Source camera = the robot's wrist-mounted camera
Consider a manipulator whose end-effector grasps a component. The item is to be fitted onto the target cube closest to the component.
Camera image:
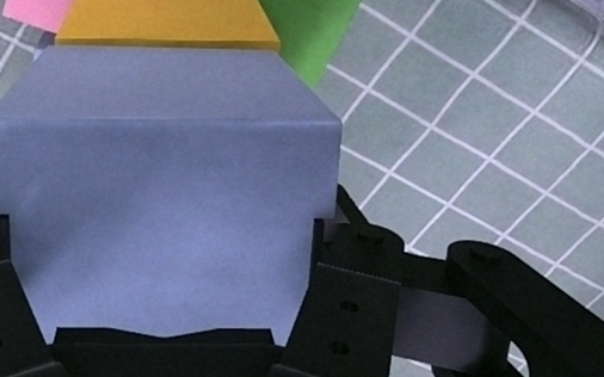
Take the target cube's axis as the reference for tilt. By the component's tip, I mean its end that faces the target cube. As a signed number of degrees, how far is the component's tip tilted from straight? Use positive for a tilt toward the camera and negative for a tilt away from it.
-9°
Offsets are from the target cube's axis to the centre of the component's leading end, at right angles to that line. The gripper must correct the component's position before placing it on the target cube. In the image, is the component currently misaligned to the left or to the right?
To the left
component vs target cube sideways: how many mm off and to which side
1.7 mm, left
